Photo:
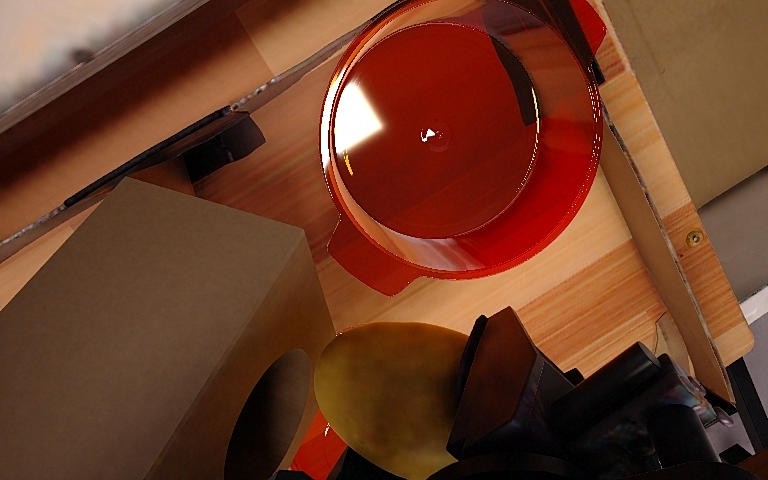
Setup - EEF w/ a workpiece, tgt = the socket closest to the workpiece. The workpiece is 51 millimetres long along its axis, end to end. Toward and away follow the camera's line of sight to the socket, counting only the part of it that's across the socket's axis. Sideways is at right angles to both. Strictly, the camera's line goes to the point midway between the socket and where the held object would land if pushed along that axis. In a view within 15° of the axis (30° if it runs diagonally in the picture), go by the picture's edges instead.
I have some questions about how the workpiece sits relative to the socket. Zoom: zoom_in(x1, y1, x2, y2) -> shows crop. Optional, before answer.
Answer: zoom_in(150, 30, 600, 480)
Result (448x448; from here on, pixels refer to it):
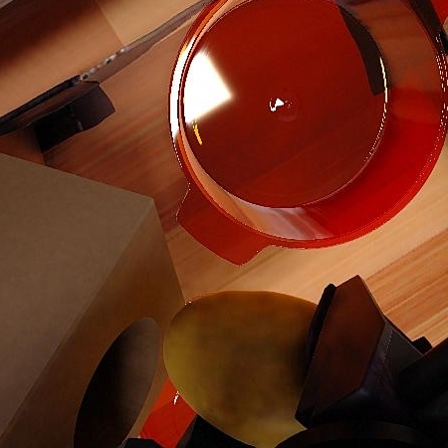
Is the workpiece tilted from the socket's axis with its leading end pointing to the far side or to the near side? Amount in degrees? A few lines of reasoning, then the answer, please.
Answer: Leading end at [168, 331]
30 mm back along its center line: [293, 375]
If it were straight, that would be at [291, 377]
The difference has a component of 1.6 px to the far side
At about 0.67 px/mm, that's 1.6 / 0.67 = 2.4 mm
Its rear end leans asin(2.4 / 30) = 5° that way, so its leading end points to the near side
=> near side, 5 degrees
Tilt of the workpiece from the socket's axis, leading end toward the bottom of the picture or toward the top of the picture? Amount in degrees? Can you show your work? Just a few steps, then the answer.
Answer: Leading end at [168, 331]
30 mm back along its center line: [293, 375]
If it were straight, that would be at [291, 377]
The difference has a component of 3.2 px toward the top of the picture
At about 4.74 px/mm, that's 3.2 / 4.74 = 0.7 mm
Its rear end leans asin(0.7 / 30) = 1° that way, so its leading end points toward the bottom of the picture
=> down, 1 degree
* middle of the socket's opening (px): [121, 391]
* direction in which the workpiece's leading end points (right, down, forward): [-0.94, -0.27, 0.22]
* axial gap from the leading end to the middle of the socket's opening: 5.4 mm
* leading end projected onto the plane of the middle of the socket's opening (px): [147, 323]
